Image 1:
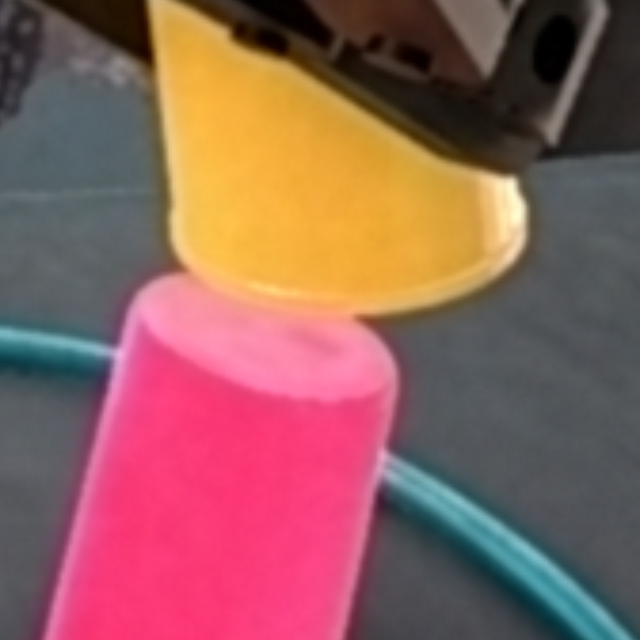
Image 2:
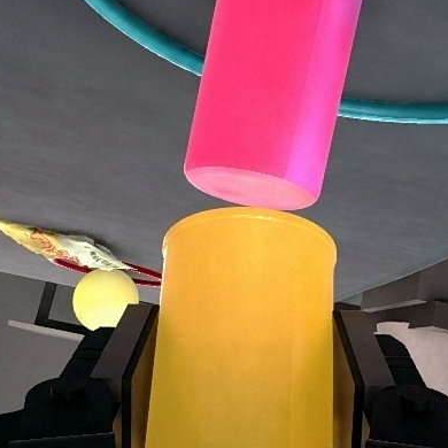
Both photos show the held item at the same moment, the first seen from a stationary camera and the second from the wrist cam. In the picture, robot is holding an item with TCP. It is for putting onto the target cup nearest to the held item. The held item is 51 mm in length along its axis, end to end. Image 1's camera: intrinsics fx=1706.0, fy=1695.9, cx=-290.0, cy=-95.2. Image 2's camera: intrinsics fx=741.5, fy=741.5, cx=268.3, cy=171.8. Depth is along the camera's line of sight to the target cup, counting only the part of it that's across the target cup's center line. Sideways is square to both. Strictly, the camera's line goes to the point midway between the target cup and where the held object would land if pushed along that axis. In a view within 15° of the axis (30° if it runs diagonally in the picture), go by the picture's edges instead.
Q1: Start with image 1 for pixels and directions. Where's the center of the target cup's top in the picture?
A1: (265, 326)
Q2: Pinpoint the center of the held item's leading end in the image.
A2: (342, 225)
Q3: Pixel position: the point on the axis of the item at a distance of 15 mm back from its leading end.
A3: (329, 106)
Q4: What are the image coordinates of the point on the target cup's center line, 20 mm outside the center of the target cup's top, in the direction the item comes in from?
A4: (305, 159)
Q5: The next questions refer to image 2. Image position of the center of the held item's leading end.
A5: (249, 250)
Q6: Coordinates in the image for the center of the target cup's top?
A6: (249, 192)
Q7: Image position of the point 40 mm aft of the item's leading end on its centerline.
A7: (239, 442)
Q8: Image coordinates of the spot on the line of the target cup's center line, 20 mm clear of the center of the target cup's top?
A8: (229, 288)
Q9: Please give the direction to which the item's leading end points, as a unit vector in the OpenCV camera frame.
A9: [0.04, -0.83, 0.55]
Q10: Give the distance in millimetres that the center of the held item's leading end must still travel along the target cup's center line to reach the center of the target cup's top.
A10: 9.7 mm
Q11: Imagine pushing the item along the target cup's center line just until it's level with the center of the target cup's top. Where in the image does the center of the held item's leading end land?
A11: (258, 207)
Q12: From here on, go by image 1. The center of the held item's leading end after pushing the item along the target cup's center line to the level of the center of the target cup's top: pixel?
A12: (323, 302)
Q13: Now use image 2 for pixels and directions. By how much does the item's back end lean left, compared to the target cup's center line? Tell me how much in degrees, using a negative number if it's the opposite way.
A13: -7
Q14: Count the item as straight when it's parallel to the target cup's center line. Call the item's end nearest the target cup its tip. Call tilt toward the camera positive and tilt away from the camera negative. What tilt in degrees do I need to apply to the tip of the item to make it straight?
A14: +18°
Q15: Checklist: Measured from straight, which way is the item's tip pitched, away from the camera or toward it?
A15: The tip is pitched 18° away from the camera.
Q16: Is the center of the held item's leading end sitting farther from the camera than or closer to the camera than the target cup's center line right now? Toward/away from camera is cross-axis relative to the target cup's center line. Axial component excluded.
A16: Farther
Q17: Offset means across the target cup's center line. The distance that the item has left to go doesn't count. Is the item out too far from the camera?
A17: Yes
